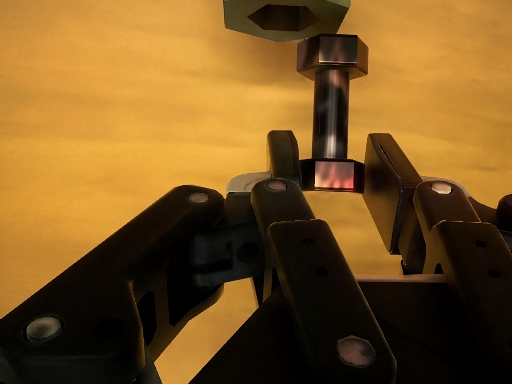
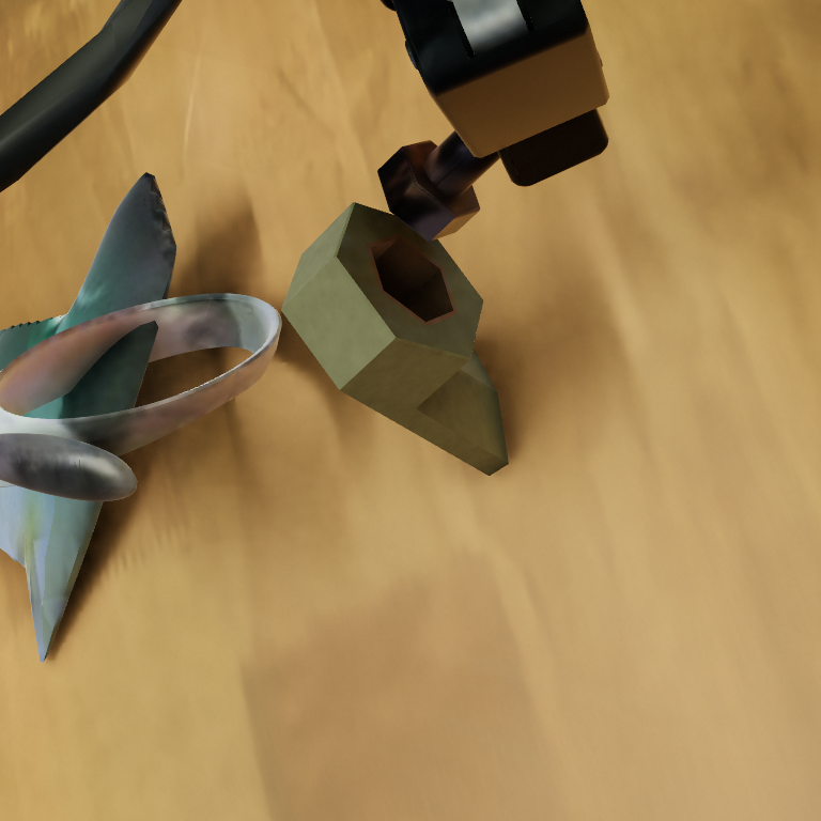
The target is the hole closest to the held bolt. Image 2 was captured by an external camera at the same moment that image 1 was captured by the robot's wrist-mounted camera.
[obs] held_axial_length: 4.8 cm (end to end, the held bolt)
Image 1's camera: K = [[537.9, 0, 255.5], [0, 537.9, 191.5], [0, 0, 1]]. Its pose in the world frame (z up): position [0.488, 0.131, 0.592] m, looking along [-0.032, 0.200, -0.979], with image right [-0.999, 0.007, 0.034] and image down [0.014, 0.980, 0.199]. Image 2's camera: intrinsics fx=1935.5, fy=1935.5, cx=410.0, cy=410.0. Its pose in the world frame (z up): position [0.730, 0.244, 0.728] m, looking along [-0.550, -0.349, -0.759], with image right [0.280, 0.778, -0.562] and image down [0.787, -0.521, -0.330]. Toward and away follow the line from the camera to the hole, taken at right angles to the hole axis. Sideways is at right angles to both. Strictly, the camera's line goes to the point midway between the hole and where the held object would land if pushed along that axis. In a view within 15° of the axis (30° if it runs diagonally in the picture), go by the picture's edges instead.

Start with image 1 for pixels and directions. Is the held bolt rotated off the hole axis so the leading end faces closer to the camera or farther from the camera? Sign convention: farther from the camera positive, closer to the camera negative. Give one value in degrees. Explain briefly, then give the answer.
Leading end at [333, 41]
30 mm back along its center line: [330, 135]
If it were straight, that would be at [330, 135]
The difference has a component of 0.5 px farther from the camera
At about 0.6 px/mm, that's 0.5 / 0.6 = 0.8 mm
Its rear end leans asin(0.8 / 30) = 2° that way, so its leading end points closer to the camera
Answer: -2
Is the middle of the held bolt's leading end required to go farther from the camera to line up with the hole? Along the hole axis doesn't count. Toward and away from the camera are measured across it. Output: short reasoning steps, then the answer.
Image 1: leading end at [333, 41], hole at [283, 18]
Image 2: leading end at [413, 205], hole at [412, 279]
Let g be the gap along the axis, d the offset away from image 1's camera, and s the offset to the right in image 1
s ≈ 15.9 mm
In image 1 it looks 6.6 mm out along the axis: 0.93 g + 0.38 d - 0.02 s = 6.6
In image 2 it looks -11.8 mm across the axis (down is positive): 0.59 d - 0.81 s = -11.8
Solving: g = 6.7 mm, d = 1.8 mm
Answer: no
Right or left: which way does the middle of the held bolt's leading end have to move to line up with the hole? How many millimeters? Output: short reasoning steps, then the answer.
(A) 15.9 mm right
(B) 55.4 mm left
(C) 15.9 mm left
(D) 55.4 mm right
Leading end at [333, 41], hole at [283, 18]
Gap along the axis ≈ 6.7 mm
Pushed straight in, it lands at [333, 21]
Its miss has a component of 50.1 px right
Scale that way ≈ 3.15 px/mm
Offset = 50.1 / 3.15 = 15.9 mm
Answer: C
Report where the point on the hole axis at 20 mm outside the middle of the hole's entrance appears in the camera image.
[281, 80]
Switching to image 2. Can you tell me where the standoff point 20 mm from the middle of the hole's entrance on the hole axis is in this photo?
[469, 224]
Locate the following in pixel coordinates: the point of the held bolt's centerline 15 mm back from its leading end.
[456, 163]
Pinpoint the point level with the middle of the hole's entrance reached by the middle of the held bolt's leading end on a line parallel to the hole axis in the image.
[394, 223]
